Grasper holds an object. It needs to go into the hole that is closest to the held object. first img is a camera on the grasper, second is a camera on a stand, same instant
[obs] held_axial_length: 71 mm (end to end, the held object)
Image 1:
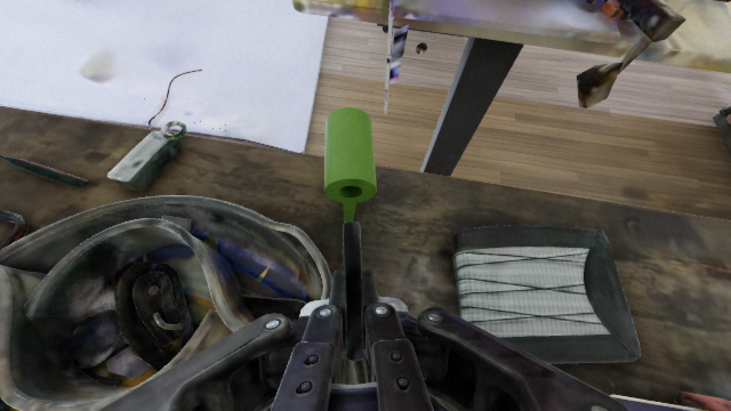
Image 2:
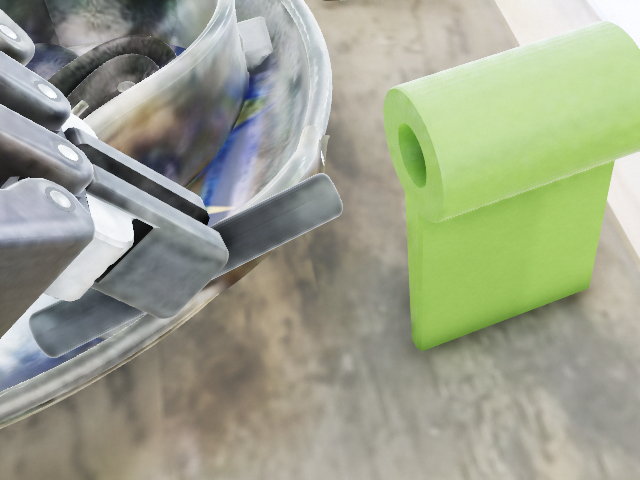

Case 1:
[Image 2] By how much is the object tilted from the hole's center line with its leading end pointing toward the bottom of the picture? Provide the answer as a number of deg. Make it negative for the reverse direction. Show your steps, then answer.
Leading end at (335,191)
50 mm back along its center line: (128,294)
If it were straight, that would be at (114,265)
The difference has a component of 31.7 px toward the bottom of the picture
At about 4.72 px/mm, that's 31.7 / 4.72 = 6.7 mm
Its tail end leans asin(6.7 / 50) = 8° that way, so its leading end points toward the top of the picture
Answer: -8
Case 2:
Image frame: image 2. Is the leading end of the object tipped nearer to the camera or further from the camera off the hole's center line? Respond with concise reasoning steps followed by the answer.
If it were straight, the object would be seen about 77° from end-on
It's seen about 84° from end-on
Its tail end leans 84 - 77 = 7° further from the camera, so its leading end points nearer to the camera
Answer: Nearer
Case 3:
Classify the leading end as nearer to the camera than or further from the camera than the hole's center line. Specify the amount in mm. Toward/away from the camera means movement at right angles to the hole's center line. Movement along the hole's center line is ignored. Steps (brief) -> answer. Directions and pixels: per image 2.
Image 2: leading end at (335,191), hole at (412,155)
Image 1: leading end at (351,222), hole at (350,192)
Let g be the gap along the axis, d the offset away from image 2's camera, and s the offset downward in image 2
s ≈ 2.0 mm
In image 2 it looks 18.2 mm out along the axis: 0.95 g + 0.31 d = 18.2
In image 1 it looks 0.0 mm across the axis (right is positive): -0.73 d + 0.68 s = 0.0
Solving: g = 18.5 mm, d = 1.9 mm
Answer: Further, 1.9 mm
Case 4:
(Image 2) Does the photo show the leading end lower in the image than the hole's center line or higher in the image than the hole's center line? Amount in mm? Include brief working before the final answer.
Leading end at (335,191), hole at (412,155)
Gap along the axis ≈ 18.6 mm
Pushed straight in, it lands at (412,165)
Its miss has a component of 9.1 px toward the bottom of the picture
Scale that way ≈ 4.52 px/mm
Offset = 9.1 / 4.52 = 2.0 mm
Answer: Lower, 2.0 mm
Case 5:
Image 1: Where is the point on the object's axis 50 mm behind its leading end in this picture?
(353,314)
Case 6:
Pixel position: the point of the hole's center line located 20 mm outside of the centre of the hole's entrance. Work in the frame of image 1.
(351,223)
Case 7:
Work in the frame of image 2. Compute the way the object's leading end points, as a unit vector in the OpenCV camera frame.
[0.89, -0.45, 0.08]
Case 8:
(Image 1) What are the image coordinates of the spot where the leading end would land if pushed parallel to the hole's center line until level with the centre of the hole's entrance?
(350,194)
